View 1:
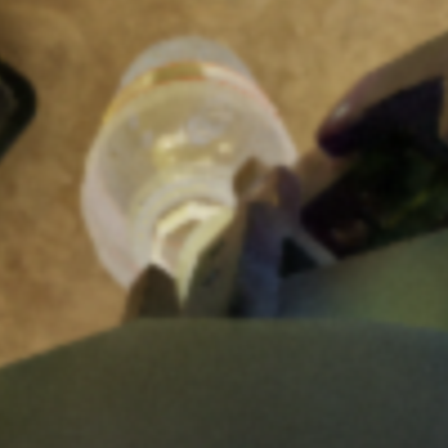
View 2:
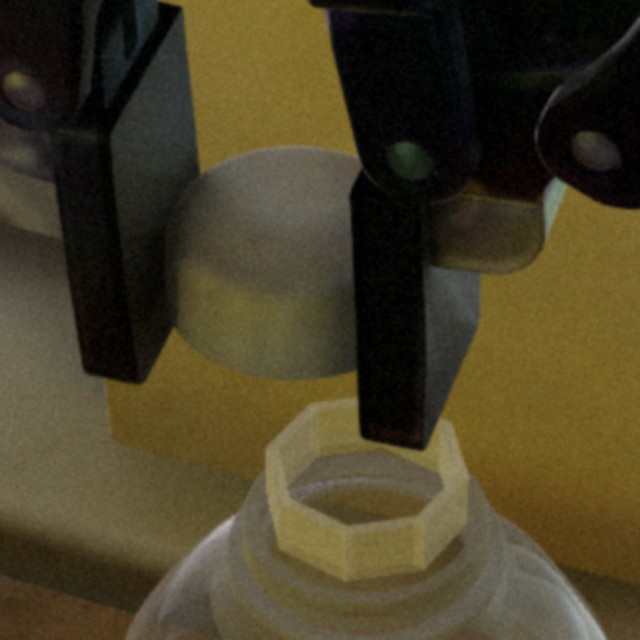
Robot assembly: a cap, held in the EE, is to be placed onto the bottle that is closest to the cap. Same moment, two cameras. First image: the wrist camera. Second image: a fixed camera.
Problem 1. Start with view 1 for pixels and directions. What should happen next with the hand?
Shift the cap 9 mm to the left and 3 mm further from the camera. Then slide it straight on.
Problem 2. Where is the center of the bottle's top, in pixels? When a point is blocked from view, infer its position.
(200, 258)
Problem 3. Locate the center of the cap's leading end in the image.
(243, 270)
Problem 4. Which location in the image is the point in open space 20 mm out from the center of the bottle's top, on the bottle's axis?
(202, 292)
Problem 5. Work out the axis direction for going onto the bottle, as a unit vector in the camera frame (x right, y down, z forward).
[-0.10, -0.32, 0.94]
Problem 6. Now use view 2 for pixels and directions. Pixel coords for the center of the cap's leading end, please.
(295, 295)
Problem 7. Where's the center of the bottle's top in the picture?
(366, 462)
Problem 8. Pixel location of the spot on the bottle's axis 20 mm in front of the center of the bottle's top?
(365, 328)
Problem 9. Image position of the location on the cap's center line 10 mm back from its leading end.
(294, 224)
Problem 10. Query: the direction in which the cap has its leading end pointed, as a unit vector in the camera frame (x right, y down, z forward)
[-0.01, 0.77, 0.64]
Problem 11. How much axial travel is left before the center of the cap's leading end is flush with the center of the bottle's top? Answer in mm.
19 mm
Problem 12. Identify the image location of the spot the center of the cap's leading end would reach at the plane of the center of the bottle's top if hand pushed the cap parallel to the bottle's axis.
(298, 423)
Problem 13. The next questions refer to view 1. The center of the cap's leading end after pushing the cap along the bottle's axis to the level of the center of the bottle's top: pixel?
(237, 239)
